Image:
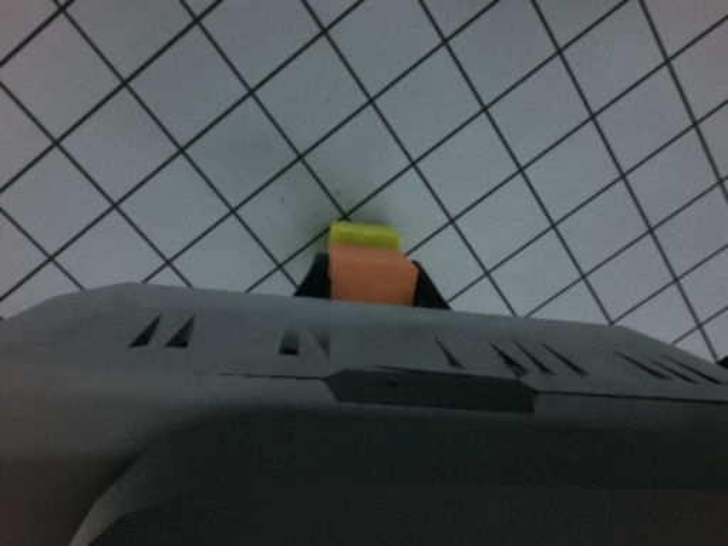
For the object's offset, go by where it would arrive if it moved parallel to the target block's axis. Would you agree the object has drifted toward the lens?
No
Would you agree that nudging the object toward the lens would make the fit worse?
No
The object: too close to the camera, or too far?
Too far
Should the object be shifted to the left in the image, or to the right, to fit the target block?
It should be shifted to the right.
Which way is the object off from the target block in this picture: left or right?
left
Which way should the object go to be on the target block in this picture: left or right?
right
